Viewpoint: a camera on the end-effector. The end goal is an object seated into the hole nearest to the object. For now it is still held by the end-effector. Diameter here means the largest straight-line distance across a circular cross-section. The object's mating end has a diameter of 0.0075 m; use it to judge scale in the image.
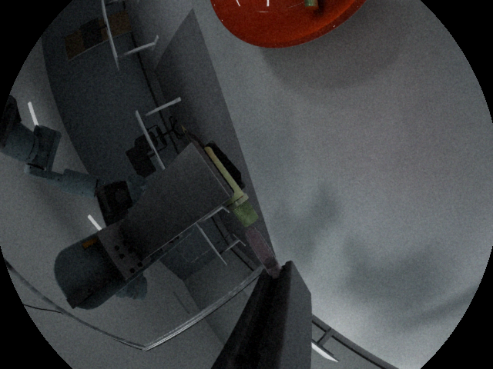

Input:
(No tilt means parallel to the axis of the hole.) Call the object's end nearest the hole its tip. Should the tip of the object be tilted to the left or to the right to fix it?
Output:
The tip should be tilted to the left.

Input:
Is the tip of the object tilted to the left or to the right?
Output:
The tip is tilted to the right.

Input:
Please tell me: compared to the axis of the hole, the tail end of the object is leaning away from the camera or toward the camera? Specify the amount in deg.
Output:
Away, 3 deg

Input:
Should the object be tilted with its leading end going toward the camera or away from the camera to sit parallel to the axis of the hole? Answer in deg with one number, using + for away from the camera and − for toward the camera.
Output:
3

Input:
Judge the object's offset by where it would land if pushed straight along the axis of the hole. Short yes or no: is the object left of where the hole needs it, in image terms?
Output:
Yes

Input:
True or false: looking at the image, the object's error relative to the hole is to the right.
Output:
False

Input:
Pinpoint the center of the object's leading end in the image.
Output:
(249, 229)

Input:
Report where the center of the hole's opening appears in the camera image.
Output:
(251, 221)

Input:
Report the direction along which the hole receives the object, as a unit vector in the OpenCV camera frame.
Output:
[-0.58, -0.82, -0.01]

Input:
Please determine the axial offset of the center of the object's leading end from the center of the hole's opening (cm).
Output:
0.3 cm

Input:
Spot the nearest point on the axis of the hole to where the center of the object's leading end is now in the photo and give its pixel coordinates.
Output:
(254, 226)

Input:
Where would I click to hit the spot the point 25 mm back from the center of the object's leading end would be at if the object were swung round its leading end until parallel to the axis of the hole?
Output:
(277, 266)

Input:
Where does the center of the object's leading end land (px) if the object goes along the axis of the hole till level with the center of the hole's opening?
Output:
(246, 225)
